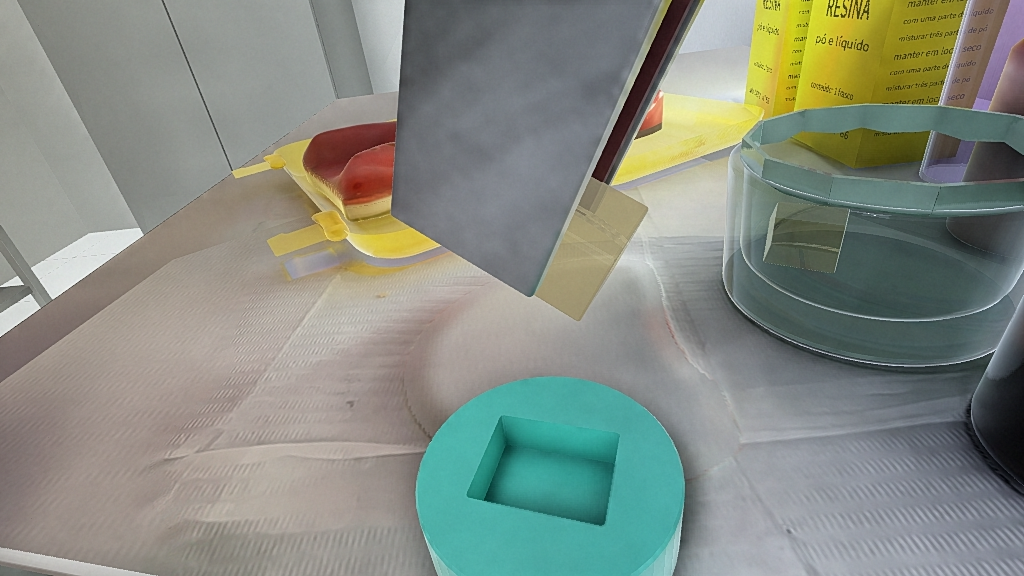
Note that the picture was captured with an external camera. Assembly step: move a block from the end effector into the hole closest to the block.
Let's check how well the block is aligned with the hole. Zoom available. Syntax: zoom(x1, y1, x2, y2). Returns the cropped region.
zoom(270, 16, 830, 576)
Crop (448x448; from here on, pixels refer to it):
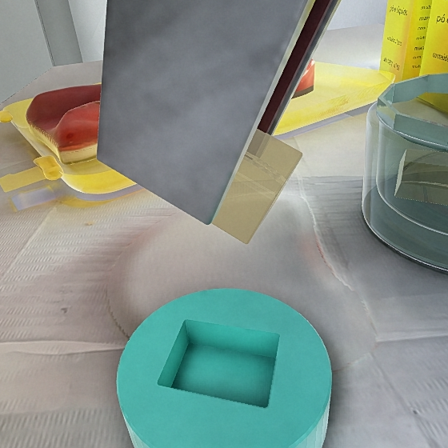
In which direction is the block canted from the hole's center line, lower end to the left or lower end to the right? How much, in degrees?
21° left
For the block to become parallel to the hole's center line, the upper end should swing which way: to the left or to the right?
Left
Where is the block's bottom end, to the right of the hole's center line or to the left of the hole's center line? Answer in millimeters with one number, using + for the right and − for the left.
3
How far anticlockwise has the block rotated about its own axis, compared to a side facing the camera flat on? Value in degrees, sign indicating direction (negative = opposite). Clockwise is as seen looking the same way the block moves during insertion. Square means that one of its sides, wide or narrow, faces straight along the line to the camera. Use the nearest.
-11
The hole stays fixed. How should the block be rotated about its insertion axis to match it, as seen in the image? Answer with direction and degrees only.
counterclockwise 11 degrees
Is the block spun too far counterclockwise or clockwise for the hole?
Clockwise
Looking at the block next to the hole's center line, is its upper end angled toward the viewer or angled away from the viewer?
Toward
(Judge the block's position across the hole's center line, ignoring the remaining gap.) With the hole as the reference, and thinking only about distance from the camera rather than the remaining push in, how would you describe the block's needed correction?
Closer to the camera
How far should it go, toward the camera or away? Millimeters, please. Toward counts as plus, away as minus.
+16 mm
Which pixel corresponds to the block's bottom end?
x=219, y=197
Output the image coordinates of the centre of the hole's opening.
x=220, y=358
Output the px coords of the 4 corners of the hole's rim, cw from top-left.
x=184, y=319, x=280, y=333, x=267, y=408, x=156, y=384
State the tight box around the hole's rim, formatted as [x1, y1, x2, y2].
[156, 319, 280, 408]
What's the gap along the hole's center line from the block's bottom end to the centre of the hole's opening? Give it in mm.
31 mm
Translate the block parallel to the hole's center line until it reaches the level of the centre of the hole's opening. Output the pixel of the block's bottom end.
x=229, y=304
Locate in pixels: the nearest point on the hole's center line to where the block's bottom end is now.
x=208, y=242
